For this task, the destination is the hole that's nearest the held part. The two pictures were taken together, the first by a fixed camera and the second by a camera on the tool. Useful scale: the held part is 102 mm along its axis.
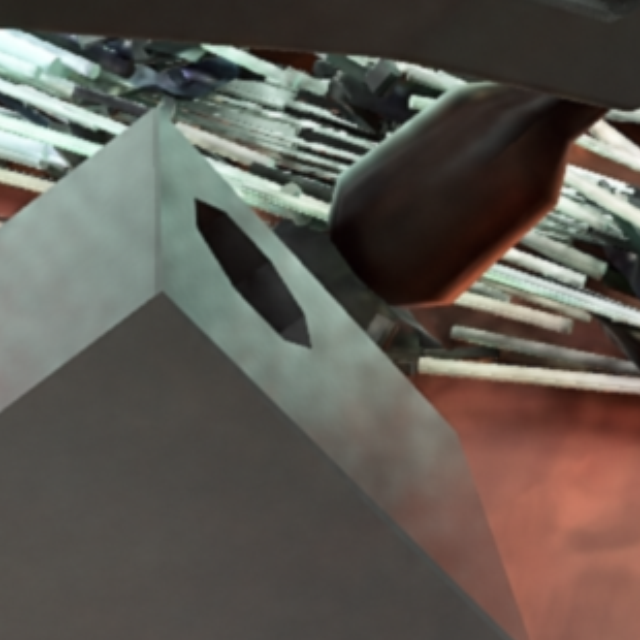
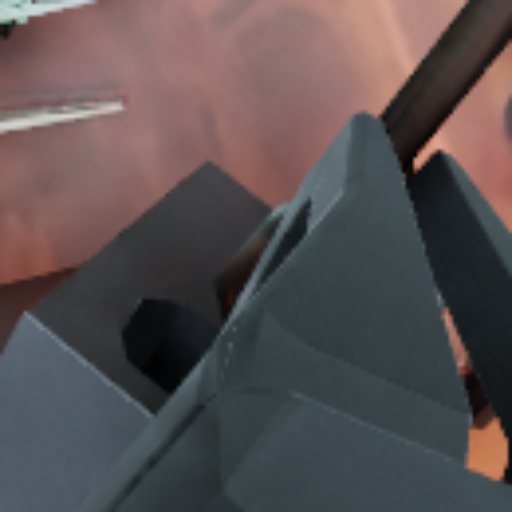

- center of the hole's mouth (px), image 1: (253,273)
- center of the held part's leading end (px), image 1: (366,265)
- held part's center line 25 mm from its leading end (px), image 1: (547,110)
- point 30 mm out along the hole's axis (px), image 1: (474,109)
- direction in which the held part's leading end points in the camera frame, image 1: [-0.76, 0.62, 0.20]
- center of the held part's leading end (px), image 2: (254,318)
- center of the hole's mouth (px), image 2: (177,346)
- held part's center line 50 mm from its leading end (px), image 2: (421,106)
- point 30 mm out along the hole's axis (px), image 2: (262,221)
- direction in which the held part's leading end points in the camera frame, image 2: [-0.49, 0.65, 0.58]
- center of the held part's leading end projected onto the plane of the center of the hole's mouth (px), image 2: (222,361)
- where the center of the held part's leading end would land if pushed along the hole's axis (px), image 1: (281,327)
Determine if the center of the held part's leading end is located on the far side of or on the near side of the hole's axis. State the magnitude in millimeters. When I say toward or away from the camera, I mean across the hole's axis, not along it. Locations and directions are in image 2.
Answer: far side, 3.2 mm
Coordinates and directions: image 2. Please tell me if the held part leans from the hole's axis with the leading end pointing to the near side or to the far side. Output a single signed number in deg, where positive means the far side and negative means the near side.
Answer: 6
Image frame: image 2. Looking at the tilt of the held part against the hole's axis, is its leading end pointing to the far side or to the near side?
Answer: far side
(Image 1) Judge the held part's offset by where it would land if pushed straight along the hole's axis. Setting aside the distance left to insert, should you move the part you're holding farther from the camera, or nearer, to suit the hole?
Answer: Farther
